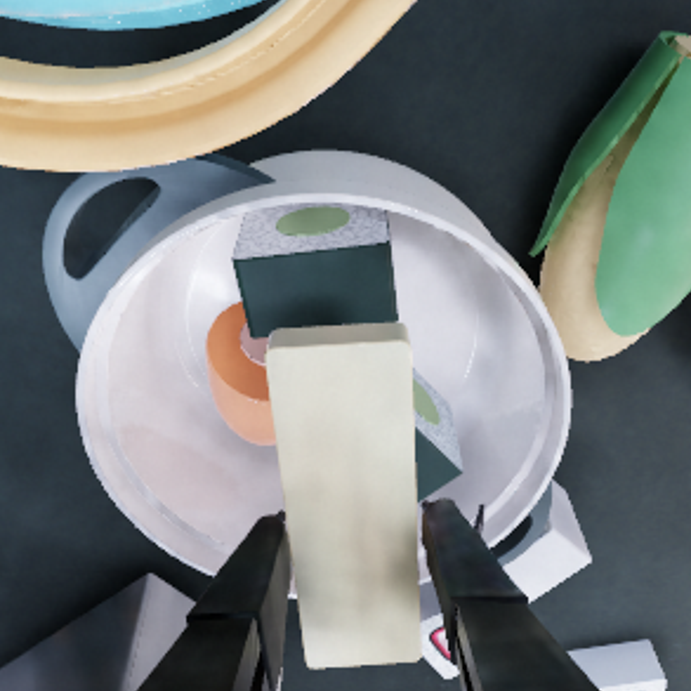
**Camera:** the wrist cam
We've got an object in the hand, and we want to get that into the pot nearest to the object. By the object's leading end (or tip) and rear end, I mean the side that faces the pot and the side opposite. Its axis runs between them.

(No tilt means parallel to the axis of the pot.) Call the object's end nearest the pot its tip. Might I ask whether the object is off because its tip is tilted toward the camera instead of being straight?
No

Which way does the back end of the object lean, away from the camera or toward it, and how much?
Toward the camera, 8 degrees.

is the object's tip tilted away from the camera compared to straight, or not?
yes

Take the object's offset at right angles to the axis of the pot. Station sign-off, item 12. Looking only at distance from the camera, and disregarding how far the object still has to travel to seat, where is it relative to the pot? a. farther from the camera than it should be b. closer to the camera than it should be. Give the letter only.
b

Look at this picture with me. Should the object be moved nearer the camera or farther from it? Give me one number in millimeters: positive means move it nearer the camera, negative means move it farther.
-4.7 mm

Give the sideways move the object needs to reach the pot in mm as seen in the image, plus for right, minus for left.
-4.9 mm
